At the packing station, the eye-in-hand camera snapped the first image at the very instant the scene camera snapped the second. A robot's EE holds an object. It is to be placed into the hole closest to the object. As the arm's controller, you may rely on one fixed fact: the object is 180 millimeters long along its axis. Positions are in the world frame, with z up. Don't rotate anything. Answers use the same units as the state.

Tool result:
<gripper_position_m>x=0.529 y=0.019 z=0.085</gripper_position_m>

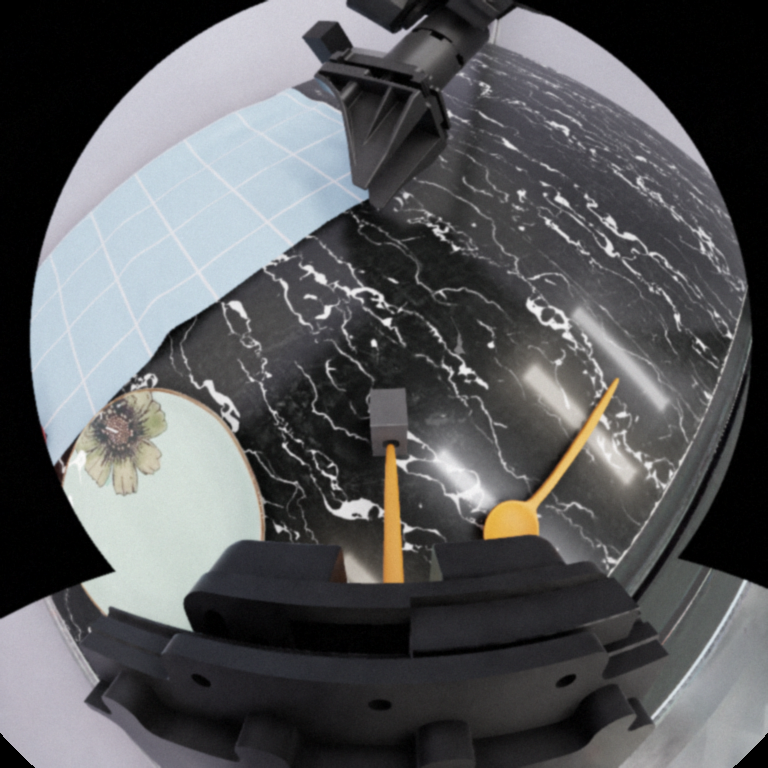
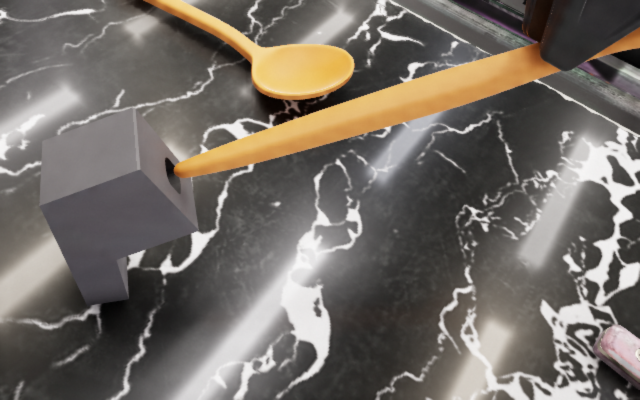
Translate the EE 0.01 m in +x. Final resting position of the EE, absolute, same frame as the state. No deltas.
x=0.539 y=0.019 z=0.085
